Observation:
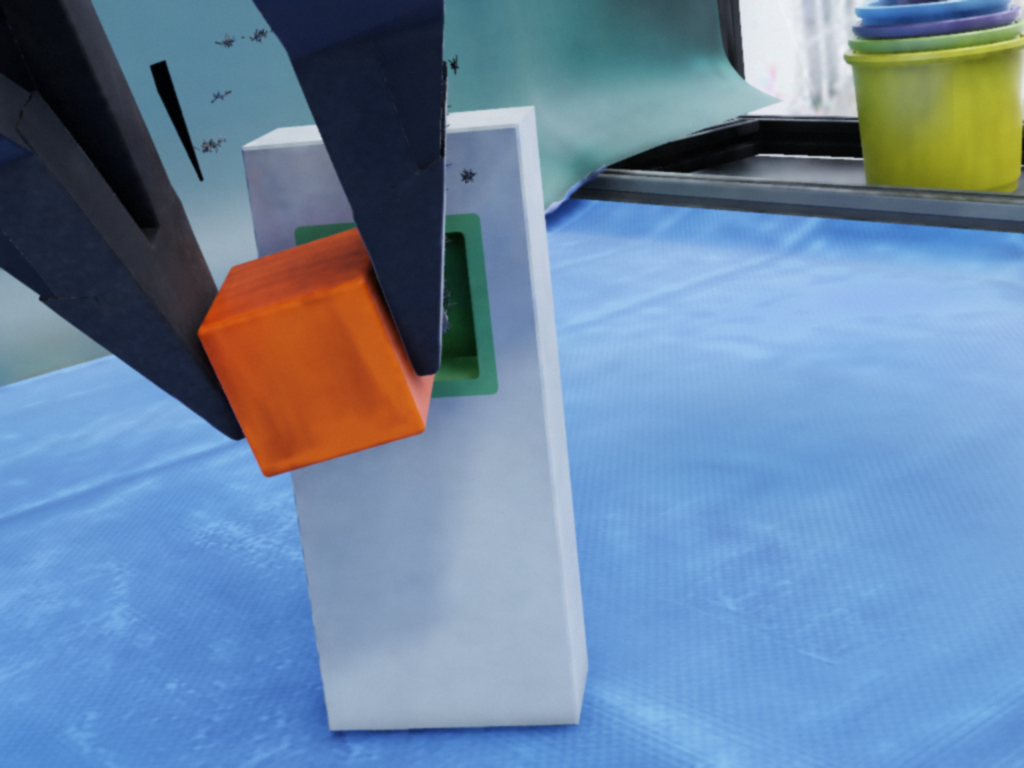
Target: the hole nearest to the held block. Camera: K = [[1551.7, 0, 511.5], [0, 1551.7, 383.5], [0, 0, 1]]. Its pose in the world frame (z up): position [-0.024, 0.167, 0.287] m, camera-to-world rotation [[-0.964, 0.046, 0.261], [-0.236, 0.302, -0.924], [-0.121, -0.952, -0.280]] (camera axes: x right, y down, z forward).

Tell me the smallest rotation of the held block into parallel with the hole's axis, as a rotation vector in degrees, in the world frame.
[9, 1, -4]
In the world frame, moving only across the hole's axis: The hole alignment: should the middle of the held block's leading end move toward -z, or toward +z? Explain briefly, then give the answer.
Move to the right ≈ 4.2 mm, along [-0.99, -0.11, -0.12]
Move toward the bottom of the picture ≈ 6.4 mm, along [0.12, 0.01, -0.99]
z: 4.2 × -0.12 + 6.4 × -0.99 = -6.8 mm
Final answer: -z
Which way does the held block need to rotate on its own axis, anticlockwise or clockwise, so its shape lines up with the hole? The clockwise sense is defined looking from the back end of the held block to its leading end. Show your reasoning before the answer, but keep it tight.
Across its leading end, its midline runs from (260,336) to (411,290)
Matched to the hole, that would run from (255,321) to (415,306)
So it's rolled about 12° anticlockwise
Final answer: Clockwise
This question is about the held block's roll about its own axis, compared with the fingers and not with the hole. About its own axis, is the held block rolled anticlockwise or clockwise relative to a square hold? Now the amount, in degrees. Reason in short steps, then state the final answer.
Across its leading end, its midline runs from (260,336) to (411,290)
Square in the fingers, that would run from (259,335) to (412,292)
So it's rolled about 1° anticlockwise
Final answer: Anticlockwise, 1°
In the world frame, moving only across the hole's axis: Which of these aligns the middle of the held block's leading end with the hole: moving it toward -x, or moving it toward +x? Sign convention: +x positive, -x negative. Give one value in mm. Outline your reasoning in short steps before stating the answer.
Move to the right ≈ 4.2 mm, along [-0.99, -0.11, -0.12]
Move toward the bottom of the picture ≈ 6.4 mm, along [0.12, 0.01, -0.99]
x: 4.2 × -0.99 + 6.4 × 0.12 = -3.4 mm
Final answer: -3.4
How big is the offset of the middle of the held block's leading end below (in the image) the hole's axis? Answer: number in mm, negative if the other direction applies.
-6.4
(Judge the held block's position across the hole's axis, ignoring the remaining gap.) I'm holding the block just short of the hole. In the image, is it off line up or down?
up
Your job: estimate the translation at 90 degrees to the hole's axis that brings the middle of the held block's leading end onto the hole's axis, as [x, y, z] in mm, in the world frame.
[-3.3, -0.4, -6.9]
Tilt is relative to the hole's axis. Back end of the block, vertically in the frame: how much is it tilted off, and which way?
9°, down
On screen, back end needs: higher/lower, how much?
Higher, 9°
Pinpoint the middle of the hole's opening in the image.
(397,311)
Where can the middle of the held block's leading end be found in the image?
(335,313)
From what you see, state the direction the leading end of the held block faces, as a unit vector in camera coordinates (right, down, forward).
[0.03, -0.44, 0.90]
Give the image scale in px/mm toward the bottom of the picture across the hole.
5.6
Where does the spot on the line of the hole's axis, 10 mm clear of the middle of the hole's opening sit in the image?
(385,326)
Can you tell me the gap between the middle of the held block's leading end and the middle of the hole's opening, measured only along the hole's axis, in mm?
27.1 mm
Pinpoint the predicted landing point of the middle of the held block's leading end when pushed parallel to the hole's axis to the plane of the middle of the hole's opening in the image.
(372,274)
